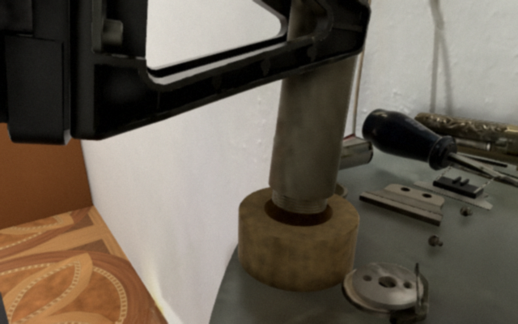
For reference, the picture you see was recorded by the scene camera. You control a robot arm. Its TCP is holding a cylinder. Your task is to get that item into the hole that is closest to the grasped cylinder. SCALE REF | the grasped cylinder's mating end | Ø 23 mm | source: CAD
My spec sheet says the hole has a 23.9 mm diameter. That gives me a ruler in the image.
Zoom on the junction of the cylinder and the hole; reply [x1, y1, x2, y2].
[220, 70, 410, 260]
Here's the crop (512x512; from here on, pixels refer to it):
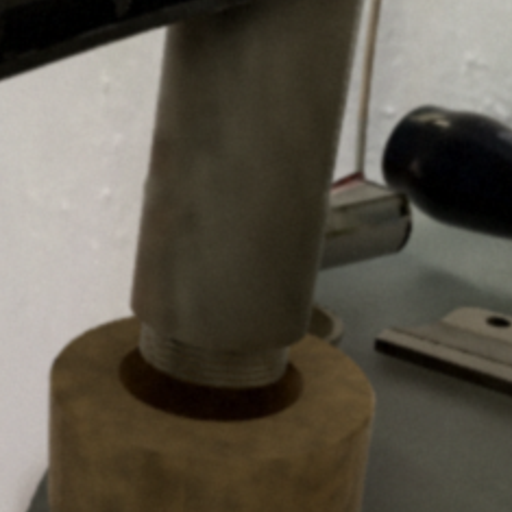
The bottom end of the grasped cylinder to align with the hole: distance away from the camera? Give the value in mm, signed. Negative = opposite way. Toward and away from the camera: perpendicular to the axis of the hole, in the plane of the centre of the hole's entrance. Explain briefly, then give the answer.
Lower end at (211, 359), hole at (210, 374)
Gap along the axis ≈ 1.3 mm
Pushed straight in, it lands at (210, 368)
Its miss has a component of 6.7 px away from the camera
Scale that way ≈ 3.49 px/mm
Offset = 6.7 / 3.49 = 1.9 mm
So: -1.9
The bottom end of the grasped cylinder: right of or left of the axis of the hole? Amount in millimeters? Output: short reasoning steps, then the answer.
Lower end at (211, 359), hole at (210, 374)
Gap along the axis ≈ 1.3 mm
Pushed straight in, it lands at (210, 368)
Its miss has a component of 0.0 px right
Scale that way ≈ 7.72 px/mm
Offset = 0.0 / 7.72 = 0.0 mm
So: 0.0 mm
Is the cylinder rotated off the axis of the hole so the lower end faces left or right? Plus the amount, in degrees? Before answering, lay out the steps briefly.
Lower end at (211, 359)
30 mm back along its center line: (245, 133)
If it were straight, that would be at (227, 135)
The difference has a component of 17.7 px right
At about 8.29 px/mm, that's 17.7 / 8.29 = 2.1 mm
Its upper end leans asin(2.1 / 30) = 4° that way, so its lower end points left
So: left, 4°
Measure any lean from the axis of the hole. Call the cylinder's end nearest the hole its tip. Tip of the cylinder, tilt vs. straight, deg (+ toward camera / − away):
5°
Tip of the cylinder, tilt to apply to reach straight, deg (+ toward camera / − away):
-5°
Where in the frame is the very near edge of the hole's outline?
(206, 421)
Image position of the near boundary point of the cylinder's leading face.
(209, 388)
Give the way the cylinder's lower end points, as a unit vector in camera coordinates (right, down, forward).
[-0.11, 0.95, 0.28]
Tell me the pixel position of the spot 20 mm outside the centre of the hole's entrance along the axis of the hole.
(220, 228)
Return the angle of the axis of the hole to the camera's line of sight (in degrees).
63°
